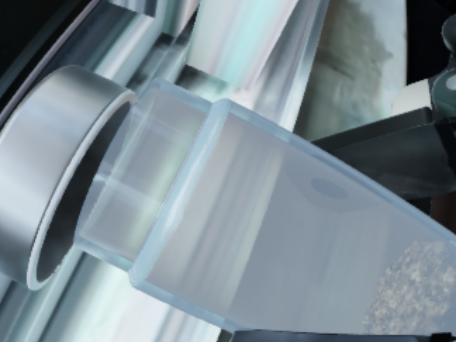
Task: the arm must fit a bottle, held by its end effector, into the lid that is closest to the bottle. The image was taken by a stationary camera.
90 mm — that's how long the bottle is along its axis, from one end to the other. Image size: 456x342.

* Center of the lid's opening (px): x=86, y=192
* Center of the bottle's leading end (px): x=118, y=162
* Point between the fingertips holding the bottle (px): x=279, y=261
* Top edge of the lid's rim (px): x=132, y=103
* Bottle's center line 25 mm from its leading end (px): x=227, y=215
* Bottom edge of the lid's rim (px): x=44, y=281
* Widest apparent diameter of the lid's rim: 202 px
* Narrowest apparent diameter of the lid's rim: 34 px
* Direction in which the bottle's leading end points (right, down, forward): [-0.90, -0.44, -0.03]
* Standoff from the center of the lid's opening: 3 mm
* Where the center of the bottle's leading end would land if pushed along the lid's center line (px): x=106, y=156

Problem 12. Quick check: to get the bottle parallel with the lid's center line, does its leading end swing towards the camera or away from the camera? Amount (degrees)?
Towards, 0.8°

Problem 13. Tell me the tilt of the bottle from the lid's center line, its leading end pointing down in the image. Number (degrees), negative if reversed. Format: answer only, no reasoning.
+0.5

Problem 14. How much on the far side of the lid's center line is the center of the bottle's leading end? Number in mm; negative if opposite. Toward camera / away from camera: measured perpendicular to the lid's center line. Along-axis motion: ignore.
+2

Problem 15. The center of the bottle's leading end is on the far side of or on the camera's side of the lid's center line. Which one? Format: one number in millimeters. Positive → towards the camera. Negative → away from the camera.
-2
